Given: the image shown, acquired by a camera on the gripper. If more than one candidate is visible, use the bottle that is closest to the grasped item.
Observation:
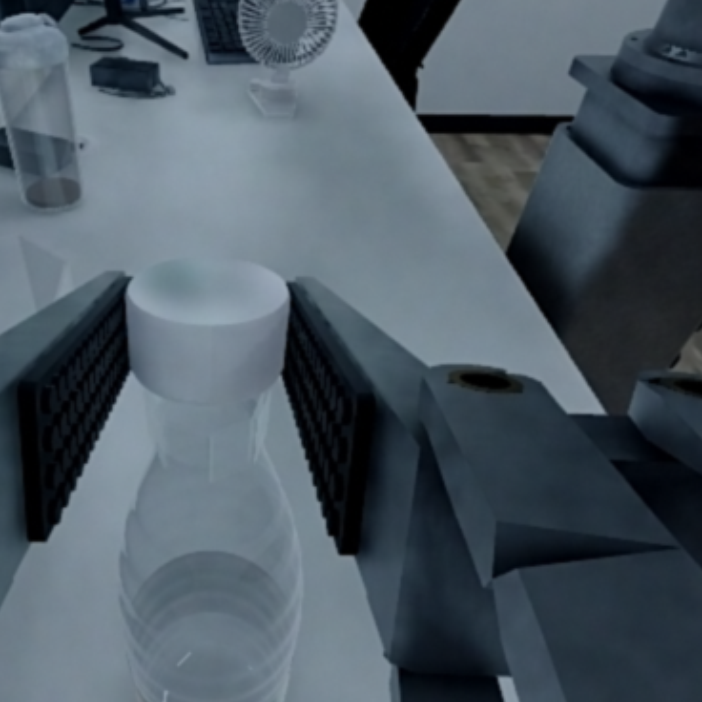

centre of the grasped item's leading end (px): (206, 364)
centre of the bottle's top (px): (206, 388)
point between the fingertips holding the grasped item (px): (208, 322)
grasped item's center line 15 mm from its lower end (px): (207, 302)
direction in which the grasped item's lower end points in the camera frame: [-0.02, 0.86, 0.52]
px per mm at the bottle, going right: 4.6
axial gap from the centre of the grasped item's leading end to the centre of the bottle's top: 4 mm
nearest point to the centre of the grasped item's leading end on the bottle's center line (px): (207, 374)
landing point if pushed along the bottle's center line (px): (206, 379)

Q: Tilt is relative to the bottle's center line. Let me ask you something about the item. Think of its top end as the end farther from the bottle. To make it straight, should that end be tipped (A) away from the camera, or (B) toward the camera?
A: B

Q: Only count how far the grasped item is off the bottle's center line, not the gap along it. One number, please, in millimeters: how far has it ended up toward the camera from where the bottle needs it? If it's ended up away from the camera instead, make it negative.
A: -3 mm

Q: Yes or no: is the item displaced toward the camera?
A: No

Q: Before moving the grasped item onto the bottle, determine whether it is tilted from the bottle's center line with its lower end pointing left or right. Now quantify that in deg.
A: left, 1 degree
